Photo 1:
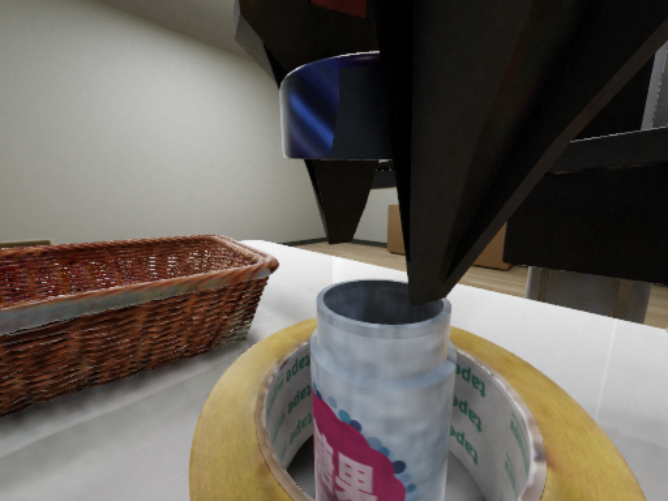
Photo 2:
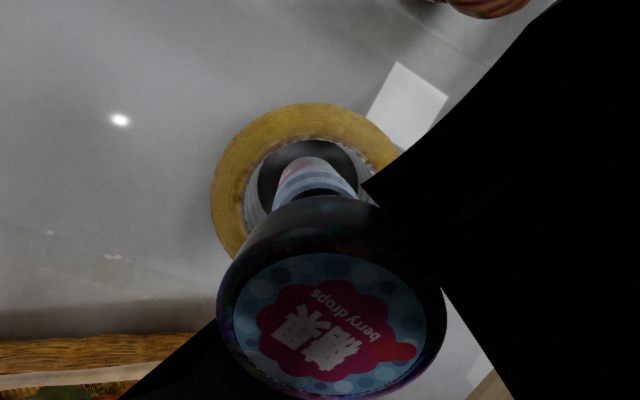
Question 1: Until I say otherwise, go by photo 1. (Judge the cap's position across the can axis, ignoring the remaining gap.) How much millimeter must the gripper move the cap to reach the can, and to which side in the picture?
3 mm to the right

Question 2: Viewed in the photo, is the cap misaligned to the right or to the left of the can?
Left

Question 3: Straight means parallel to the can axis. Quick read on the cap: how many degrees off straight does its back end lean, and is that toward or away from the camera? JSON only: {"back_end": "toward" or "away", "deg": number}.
{"back_end": "toward", "deg": 10}

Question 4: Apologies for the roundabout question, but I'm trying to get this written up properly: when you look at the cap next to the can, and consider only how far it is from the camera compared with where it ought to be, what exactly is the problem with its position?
It's too close to the camera

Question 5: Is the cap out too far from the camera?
No

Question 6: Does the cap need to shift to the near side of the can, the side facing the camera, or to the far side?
far

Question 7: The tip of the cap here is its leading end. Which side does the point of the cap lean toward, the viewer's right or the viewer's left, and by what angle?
The viewer's left, 3°

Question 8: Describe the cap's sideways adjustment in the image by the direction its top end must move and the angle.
Left, 3°
